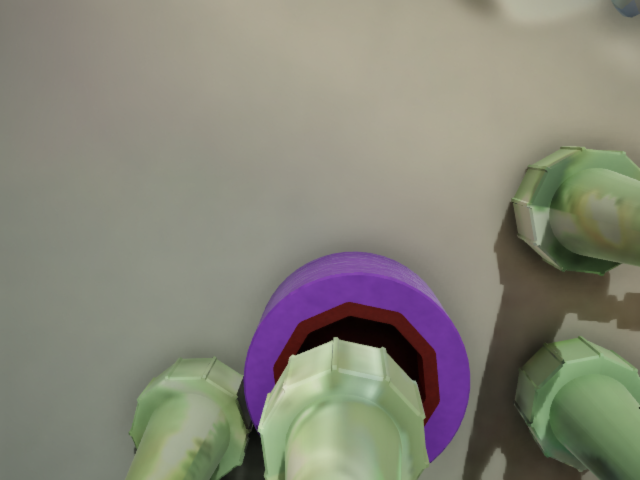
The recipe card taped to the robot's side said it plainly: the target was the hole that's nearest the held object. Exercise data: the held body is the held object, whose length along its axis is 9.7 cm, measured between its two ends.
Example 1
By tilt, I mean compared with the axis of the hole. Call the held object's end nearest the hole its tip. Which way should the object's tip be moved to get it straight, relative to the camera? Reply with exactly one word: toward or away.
away
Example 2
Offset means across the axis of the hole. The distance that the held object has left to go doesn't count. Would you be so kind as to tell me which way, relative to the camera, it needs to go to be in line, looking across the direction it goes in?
Away from the camera
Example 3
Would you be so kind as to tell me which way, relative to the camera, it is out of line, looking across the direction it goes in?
Toward the camera
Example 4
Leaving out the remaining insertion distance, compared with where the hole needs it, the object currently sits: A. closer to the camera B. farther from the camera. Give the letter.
A
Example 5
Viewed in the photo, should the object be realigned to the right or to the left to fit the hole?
Right
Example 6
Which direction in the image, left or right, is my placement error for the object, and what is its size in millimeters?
Left, 3 mm
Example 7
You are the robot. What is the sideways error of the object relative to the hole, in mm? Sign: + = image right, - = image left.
-3 mm
